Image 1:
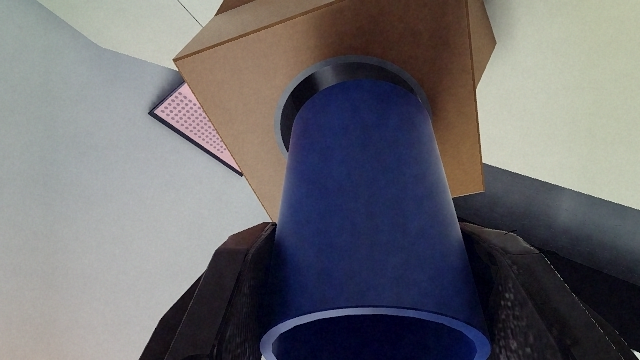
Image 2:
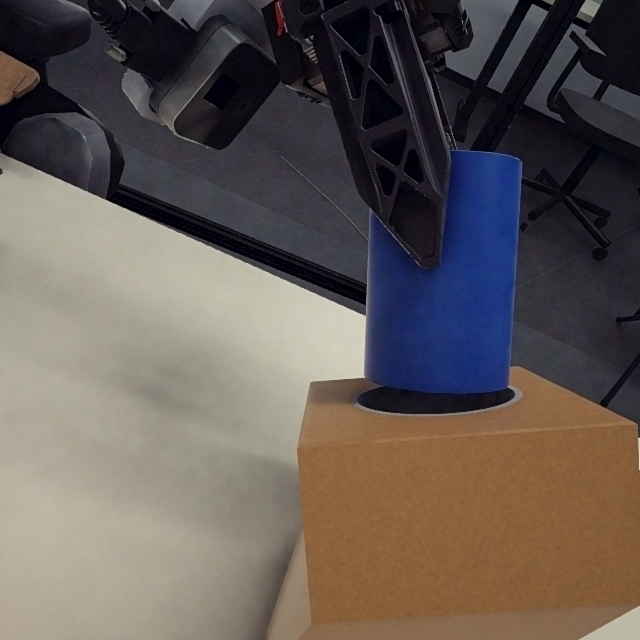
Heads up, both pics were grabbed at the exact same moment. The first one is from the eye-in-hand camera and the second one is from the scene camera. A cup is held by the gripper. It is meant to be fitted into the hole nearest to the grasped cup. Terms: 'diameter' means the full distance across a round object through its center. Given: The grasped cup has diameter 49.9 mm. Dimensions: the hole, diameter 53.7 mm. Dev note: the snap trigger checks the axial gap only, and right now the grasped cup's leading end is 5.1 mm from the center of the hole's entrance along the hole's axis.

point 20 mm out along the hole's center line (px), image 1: (351, 164)
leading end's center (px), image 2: (434, 378)
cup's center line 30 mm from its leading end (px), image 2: (438, 293)
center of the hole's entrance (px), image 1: (351, 132)
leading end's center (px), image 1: (360, 140)

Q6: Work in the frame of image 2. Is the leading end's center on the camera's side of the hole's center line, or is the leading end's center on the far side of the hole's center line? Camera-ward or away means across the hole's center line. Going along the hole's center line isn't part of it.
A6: far side

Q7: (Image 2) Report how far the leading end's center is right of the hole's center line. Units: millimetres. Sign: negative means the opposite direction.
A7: 0.6
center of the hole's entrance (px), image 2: (434, 395)
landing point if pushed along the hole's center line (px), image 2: (435, 393)
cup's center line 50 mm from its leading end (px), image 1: (366, 261)

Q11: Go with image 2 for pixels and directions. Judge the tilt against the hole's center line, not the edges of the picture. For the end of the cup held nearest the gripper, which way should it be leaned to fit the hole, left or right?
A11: left
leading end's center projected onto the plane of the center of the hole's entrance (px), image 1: (360, 132)

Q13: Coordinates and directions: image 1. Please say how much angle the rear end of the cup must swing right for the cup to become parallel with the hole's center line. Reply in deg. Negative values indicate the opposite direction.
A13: -1
